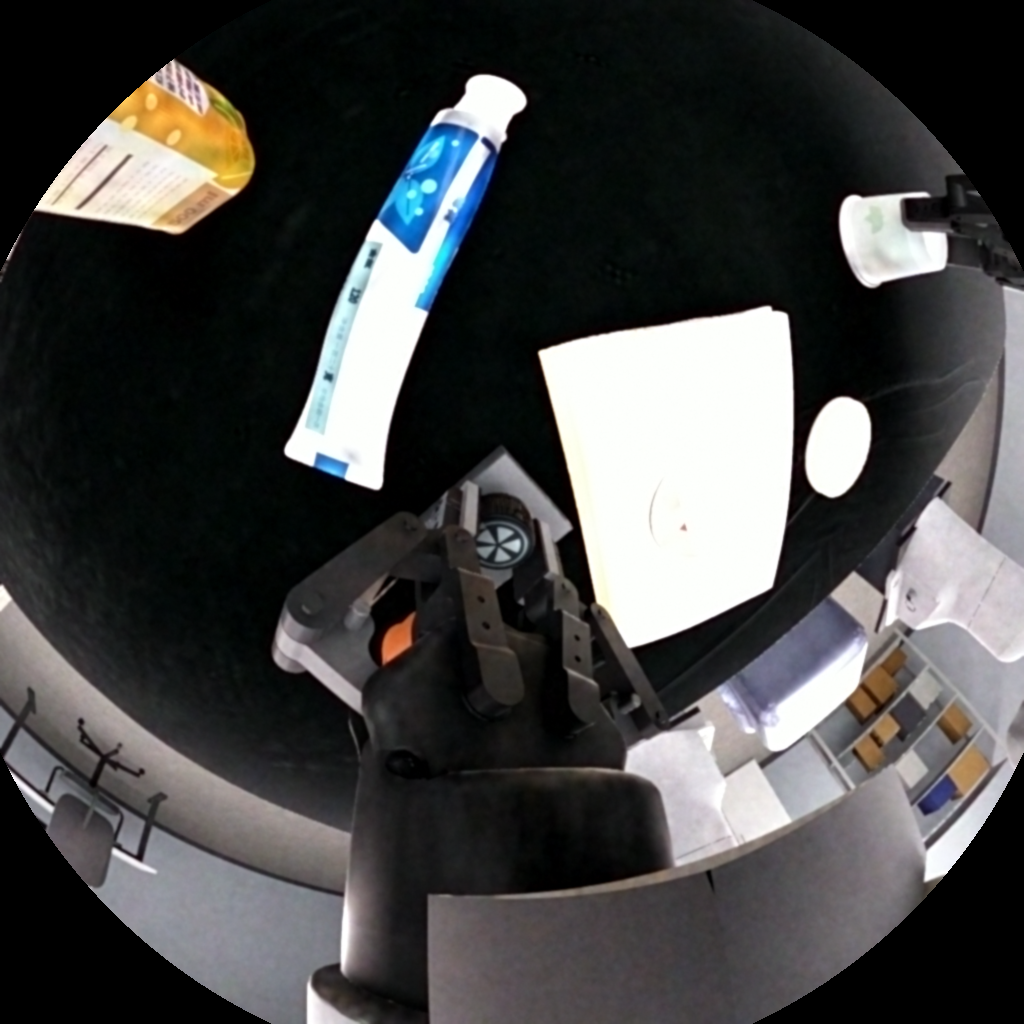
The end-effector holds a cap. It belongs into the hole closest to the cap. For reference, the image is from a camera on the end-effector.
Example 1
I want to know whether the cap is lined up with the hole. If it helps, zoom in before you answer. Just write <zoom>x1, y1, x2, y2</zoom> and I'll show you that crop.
<zoom>410, 410, 600, 600</zoom>
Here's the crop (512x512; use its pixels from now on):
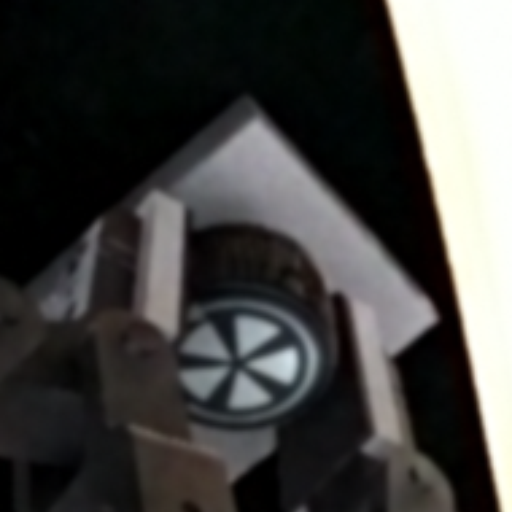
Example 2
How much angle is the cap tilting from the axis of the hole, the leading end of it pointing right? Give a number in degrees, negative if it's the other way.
9
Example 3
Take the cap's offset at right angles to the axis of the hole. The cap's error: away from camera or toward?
Toward the camera.
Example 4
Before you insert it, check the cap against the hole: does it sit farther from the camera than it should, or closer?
Closer
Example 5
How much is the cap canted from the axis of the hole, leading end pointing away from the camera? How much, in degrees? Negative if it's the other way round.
-7
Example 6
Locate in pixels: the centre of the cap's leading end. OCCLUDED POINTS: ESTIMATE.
[236, 302]
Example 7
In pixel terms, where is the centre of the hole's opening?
[231, 312]
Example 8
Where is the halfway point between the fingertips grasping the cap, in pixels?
[233, 309]
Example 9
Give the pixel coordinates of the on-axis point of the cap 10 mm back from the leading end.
[236, 339]
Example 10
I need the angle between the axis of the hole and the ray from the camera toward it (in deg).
29
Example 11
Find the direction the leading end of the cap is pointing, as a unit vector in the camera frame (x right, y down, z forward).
[-0.04, -0.57, 0.82]
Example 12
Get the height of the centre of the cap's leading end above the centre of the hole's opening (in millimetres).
15.2
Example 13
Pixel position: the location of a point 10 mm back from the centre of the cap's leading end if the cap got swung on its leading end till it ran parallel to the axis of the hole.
[244, 331]
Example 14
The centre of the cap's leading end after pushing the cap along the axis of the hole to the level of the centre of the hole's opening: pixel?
[225, 264]
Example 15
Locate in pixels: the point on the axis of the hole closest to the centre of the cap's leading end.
[242, 353]
